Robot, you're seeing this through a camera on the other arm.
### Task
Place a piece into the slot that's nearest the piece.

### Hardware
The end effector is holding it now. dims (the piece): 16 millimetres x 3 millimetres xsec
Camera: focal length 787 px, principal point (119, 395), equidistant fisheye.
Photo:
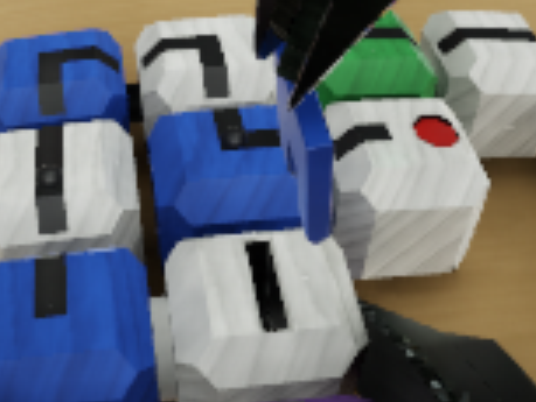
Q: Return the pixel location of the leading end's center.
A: (304, 199)

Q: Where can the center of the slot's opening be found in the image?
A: (266, 281)

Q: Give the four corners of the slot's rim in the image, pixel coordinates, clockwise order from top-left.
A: (244, 240), (269, 238), (289, 326), (262, 328)

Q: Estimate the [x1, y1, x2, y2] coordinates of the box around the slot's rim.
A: [244, 238, 289, 328]

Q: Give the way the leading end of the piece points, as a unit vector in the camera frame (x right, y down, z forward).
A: [0.21, 0.31, 0.93]

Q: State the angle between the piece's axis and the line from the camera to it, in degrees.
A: 32.5 deg

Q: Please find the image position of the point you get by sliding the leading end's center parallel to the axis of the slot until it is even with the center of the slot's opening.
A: (294, 279)

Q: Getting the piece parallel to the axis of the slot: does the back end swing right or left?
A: Right

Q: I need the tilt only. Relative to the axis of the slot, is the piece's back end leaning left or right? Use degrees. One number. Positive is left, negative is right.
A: 4.3

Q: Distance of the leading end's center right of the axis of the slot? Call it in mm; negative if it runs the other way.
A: 4

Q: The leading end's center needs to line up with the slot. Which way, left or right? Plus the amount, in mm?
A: Left, 4 mm

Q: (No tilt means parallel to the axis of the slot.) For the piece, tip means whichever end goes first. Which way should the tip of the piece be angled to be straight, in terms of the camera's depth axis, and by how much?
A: Toward the camera, 13.1°

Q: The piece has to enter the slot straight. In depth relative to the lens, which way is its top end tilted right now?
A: Toward the lens

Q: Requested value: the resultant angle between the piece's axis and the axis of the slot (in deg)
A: 13.8 deg
